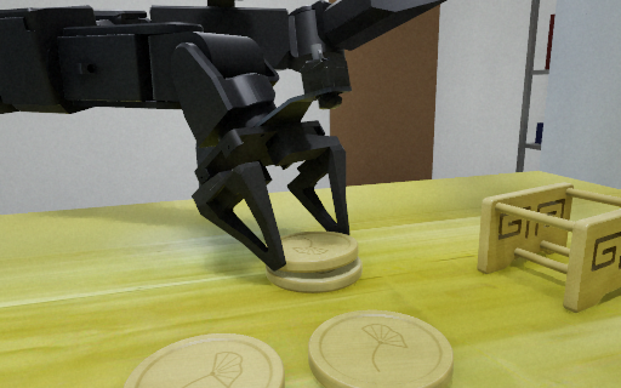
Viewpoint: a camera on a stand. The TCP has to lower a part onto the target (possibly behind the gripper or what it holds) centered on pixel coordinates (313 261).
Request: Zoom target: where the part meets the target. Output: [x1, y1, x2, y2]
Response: [200, 140, 410, 350]
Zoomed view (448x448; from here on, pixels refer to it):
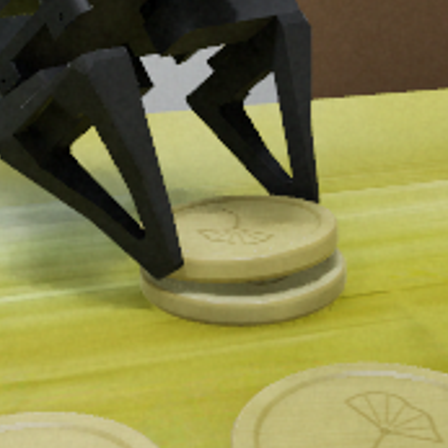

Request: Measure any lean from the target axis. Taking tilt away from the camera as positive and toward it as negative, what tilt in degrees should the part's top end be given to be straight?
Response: -2°
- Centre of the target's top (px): (242, 259)
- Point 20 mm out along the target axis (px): (241, 208)
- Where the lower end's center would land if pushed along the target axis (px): (236, 253)
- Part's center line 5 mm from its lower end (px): (235, 233)
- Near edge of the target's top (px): (244, 303)

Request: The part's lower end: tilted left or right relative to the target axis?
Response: Right

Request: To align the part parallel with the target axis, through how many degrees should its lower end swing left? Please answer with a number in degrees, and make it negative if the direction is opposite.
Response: 2

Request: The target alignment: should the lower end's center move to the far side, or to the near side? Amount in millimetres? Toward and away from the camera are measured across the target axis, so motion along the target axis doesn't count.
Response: Can't tell exactly from this view: probably between 14 mm to the near side and 3 mm to the near side. I'd look again from closer, or from another side.
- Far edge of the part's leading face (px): (236, 215)
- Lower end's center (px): (236, 246)
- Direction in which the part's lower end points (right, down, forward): [0.06, 0.98, 0.20]
